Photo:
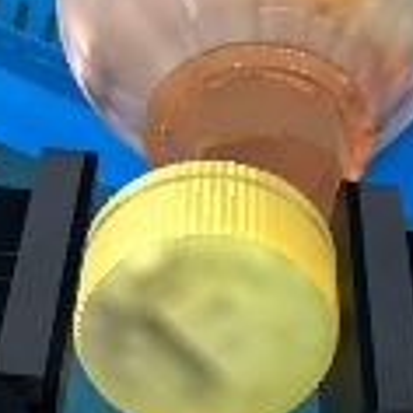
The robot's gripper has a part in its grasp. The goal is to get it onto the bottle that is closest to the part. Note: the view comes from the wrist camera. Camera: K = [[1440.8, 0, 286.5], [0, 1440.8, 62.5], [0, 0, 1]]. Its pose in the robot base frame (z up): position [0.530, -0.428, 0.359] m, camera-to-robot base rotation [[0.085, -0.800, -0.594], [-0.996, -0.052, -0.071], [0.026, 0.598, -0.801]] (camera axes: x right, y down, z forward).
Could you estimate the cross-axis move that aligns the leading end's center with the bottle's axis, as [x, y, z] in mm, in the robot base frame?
[-3.1, -6.2, 0.0]
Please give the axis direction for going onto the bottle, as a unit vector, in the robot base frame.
[0.00, 0.00, -1.00]
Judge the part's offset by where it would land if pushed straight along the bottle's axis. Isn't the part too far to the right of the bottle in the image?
No
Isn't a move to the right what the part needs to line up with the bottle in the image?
Yes
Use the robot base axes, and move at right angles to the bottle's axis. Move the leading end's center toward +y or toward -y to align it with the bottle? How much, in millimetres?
6.2 mm -y
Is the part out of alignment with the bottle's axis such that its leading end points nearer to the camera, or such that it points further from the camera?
Further
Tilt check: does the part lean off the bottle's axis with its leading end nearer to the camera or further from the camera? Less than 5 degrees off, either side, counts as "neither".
Further
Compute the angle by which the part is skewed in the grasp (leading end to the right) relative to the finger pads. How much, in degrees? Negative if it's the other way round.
0
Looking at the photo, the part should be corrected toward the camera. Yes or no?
No
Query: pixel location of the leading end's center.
(209, 267)
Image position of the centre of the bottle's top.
(258, 199)
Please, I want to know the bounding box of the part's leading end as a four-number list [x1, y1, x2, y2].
[81, 158, 336, 367]
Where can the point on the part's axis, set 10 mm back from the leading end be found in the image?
(208, 319)
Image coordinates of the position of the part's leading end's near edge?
(208, 158)
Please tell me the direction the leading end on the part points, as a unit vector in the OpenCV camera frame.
[-0.04, -0.47, 0.88]
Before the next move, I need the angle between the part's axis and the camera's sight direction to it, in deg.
36
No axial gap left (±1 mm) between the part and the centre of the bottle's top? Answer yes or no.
No
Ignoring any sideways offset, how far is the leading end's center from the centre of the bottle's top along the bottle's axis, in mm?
15.8 mm
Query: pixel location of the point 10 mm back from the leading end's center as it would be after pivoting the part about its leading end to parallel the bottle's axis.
(207, 329)
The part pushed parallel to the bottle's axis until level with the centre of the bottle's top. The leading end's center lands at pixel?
(211, 179)
